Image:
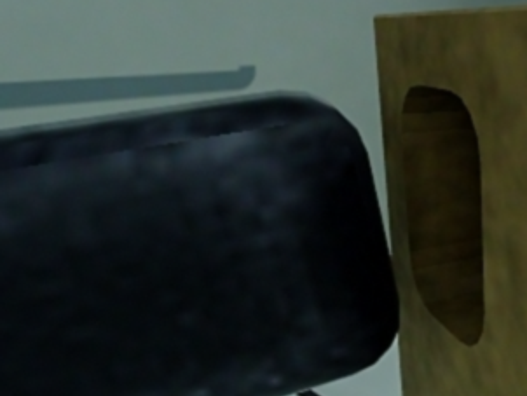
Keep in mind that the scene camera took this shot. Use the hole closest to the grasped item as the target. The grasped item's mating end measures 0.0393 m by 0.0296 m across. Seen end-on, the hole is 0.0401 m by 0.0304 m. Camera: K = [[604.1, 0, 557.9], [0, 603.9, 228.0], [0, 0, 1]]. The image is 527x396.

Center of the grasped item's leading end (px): (377, 217)
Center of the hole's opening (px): (439, 214)
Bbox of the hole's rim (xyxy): [401, 85, 484, 346]
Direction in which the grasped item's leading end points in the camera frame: [0.90, -0.24, 0.37]
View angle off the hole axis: 68 deg
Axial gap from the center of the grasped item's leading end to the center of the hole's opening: 10.5 mm
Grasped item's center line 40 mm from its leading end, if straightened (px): (27, 270)
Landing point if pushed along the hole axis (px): (443, 207)
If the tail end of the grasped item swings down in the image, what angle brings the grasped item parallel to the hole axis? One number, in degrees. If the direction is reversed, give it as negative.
-4
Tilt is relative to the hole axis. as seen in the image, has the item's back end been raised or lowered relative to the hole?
it's been lowered.
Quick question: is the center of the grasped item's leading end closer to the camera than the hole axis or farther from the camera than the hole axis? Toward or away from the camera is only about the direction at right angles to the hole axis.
Closer
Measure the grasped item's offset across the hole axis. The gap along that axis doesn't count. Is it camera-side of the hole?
Yes.
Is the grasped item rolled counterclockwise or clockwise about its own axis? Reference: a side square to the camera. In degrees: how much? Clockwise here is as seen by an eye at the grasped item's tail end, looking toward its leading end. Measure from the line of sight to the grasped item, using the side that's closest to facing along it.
Clockwise, 17 deg
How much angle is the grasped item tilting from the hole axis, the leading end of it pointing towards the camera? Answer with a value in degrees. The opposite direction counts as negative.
10
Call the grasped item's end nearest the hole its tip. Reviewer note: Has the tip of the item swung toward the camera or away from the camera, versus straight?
The tip has swung 10° toward the camera.
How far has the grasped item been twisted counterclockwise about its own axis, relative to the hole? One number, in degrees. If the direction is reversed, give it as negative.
1
